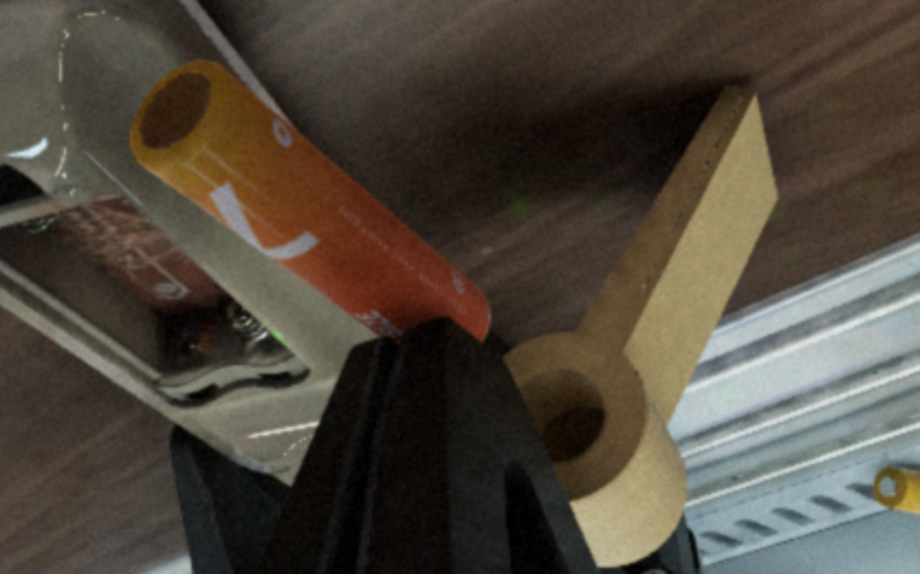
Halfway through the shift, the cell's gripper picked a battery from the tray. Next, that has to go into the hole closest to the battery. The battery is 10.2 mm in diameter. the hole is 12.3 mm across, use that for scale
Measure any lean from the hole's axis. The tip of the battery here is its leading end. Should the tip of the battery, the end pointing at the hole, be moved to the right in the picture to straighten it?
No
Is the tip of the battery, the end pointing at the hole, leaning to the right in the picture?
Yes
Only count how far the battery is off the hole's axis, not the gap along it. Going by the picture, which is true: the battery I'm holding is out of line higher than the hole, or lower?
lower
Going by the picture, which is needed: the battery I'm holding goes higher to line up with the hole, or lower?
higher
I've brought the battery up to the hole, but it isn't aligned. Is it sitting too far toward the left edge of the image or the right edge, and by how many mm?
The left edge, 4 mm
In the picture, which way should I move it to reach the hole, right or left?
right
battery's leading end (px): (456, 332)
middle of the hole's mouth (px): (556, 415)
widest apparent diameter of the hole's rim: 99 px
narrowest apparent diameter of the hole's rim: 90 px
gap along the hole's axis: 27 mm
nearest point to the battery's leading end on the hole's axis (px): (489, 322)
